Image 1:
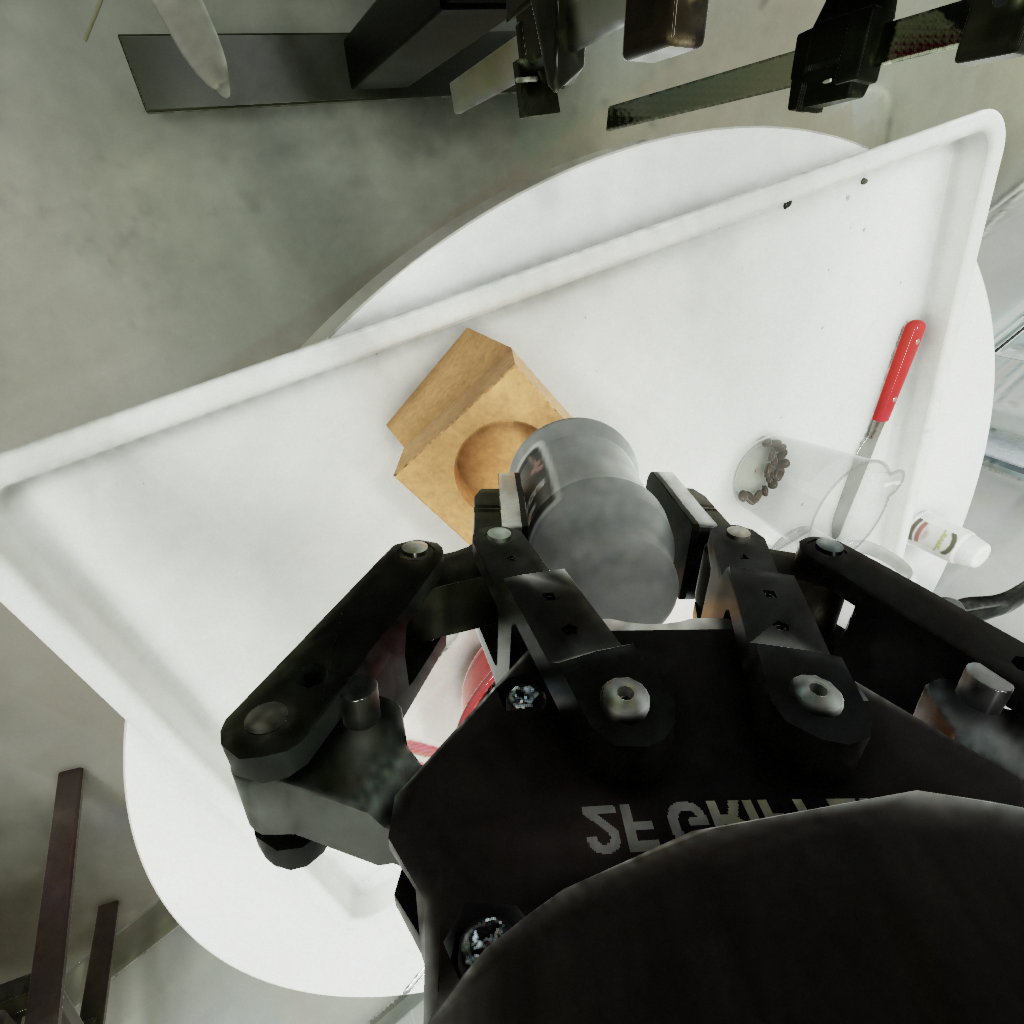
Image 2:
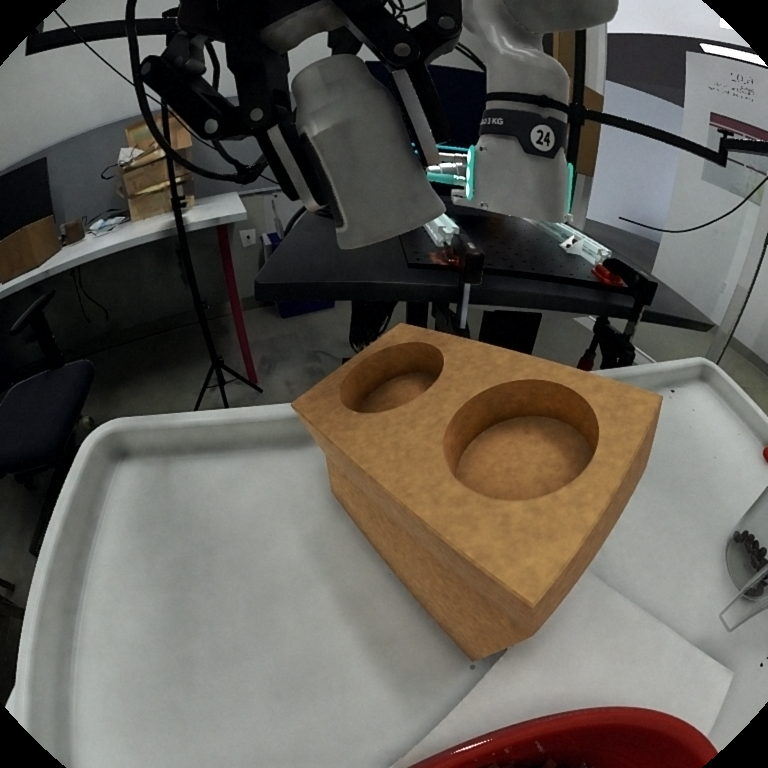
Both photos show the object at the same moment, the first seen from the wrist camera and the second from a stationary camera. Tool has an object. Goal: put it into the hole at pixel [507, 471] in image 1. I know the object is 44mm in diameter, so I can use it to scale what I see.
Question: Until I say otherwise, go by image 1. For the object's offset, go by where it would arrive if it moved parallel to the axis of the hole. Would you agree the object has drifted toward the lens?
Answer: Yes
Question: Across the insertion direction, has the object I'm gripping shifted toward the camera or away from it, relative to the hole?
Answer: It has shifted toward the camera.
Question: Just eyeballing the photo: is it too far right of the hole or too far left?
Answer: It's too far right.
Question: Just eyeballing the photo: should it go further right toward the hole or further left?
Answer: It should go further left.
